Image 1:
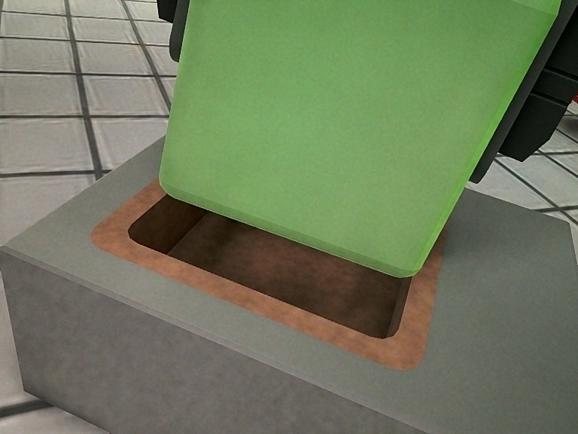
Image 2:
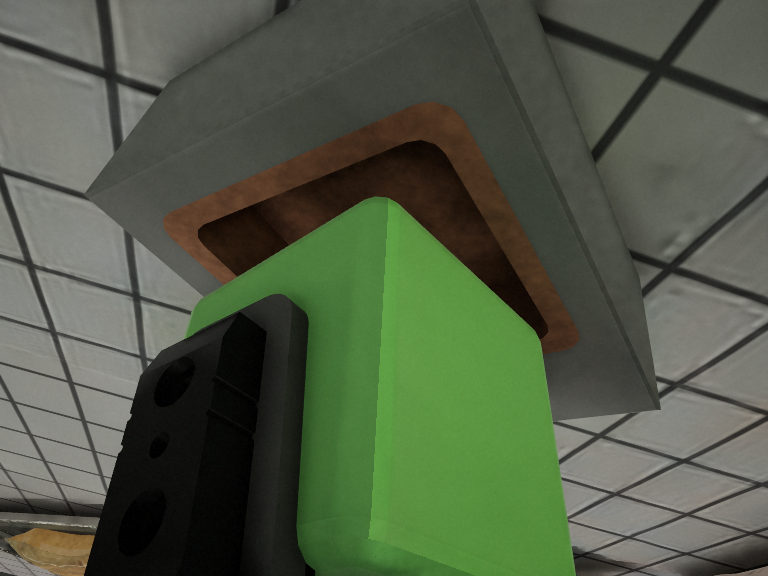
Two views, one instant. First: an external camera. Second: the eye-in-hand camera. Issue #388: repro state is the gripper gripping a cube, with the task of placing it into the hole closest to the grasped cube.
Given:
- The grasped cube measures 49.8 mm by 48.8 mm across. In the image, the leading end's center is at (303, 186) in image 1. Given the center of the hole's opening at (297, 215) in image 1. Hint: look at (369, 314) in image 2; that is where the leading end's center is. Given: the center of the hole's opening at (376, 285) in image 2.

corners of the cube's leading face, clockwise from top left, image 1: (229, 115), (406, 178), (410, 288), (154, 196)
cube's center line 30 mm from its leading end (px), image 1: (350, 50)
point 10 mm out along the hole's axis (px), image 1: (306, 177)
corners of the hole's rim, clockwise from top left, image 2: (187, 231), (432, 131), (554, 337), (344, 376)
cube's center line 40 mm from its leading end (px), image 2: (354, 531)
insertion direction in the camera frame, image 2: [0.16, -0.76, 0.63]
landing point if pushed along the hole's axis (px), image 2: (376, 285)
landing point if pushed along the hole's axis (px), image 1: (296, 214)
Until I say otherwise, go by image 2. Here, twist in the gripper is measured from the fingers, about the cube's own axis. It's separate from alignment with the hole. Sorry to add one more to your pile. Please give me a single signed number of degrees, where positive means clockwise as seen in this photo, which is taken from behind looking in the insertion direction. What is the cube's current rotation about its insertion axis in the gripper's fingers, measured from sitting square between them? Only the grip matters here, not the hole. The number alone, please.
-7.9
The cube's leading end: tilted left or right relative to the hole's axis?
left
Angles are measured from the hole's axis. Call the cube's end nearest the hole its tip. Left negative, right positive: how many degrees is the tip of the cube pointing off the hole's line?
-6.9°
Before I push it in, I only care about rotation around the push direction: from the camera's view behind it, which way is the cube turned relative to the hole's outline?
Counterclockwise
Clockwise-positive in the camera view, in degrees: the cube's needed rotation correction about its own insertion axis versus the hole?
8.6°
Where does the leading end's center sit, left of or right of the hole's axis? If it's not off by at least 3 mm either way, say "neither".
neither
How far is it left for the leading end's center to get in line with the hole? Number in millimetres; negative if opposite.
0
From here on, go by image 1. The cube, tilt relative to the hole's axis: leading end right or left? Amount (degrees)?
left, 5.7 degrees
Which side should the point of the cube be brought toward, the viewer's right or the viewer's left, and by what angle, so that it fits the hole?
The viewer's right, 5.7°
